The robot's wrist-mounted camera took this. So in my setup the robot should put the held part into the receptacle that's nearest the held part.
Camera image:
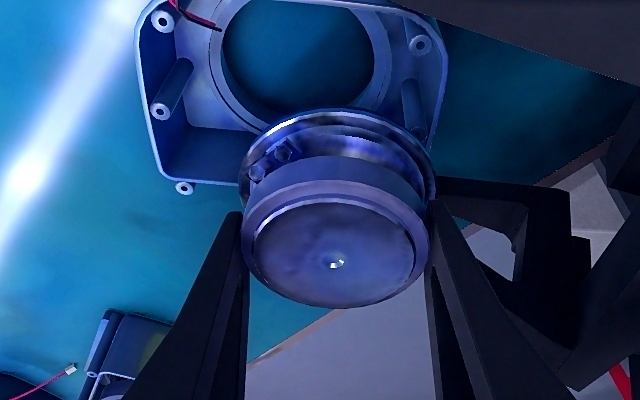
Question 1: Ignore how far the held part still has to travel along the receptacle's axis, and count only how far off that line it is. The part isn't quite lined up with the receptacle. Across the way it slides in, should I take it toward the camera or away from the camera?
toward
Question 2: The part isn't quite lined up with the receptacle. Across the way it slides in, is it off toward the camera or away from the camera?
away
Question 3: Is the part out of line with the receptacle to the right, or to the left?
right
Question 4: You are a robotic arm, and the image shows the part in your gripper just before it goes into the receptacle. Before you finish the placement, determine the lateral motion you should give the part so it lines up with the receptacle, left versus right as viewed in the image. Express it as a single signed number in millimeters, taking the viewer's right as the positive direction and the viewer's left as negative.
-15 mm
